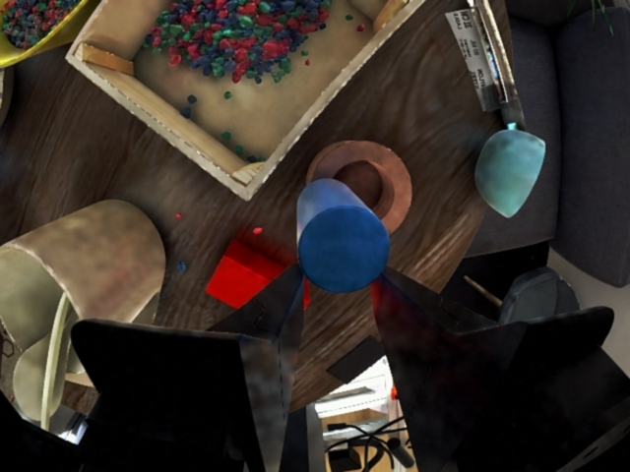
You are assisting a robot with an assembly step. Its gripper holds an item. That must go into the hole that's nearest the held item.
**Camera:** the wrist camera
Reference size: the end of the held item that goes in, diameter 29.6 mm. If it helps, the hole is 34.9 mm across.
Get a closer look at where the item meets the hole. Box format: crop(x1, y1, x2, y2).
crop(230, 120, 430, 320)
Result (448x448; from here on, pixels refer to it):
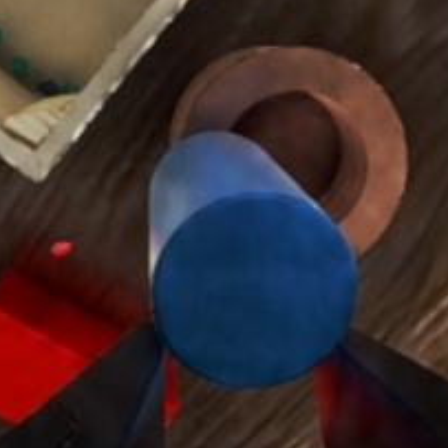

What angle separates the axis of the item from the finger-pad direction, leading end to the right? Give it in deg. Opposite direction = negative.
-2

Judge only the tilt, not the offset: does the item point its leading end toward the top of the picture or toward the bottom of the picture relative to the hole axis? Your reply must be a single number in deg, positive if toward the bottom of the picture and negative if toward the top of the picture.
-1

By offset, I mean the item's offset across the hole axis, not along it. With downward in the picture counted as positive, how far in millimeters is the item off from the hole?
+6.0 mm

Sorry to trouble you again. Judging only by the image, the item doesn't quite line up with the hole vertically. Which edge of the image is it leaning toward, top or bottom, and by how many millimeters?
Bottom, 6.0 mm
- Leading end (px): (215,196)
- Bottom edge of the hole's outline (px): (292,240)
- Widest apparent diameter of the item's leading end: 133 px
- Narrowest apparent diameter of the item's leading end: 128 px
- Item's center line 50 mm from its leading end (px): (248,271)
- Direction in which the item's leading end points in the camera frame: [-0.06, -0.32, 0.95]
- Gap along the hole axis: 3.6 mm
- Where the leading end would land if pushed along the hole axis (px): (214,193)
